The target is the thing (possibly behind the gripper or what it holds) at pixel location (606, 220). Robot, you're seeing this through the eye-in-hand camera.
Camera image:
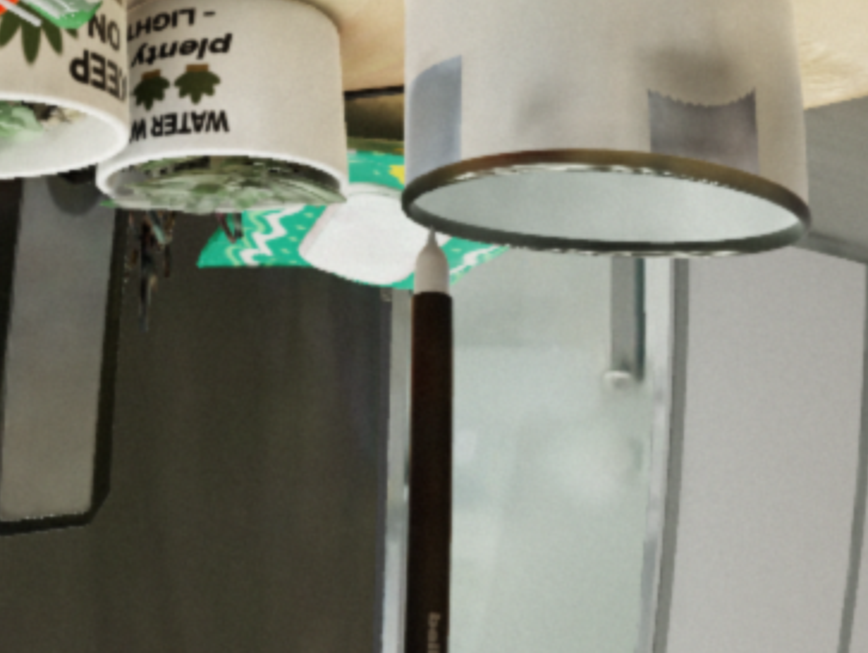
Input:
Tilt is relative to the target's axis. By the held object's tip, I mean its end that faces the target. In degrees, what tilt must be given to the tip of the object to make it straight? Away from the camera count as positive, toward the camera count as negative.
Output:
-16°
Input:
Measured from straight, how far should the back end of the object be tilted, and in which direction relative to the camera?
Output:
16°, away from the camera
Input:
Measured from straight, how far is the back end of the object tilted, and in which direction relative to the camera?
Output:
16°, toward the camera
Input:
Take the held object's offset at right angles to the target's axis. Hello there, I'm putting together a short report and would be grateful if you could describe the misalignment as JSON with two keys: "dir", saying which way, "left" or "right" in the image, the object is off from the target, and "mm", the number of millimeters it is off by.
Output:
{"dir": "left", "mm": 31.4}
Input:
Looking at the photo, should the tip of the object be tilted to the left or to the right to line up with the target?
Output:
To the right.
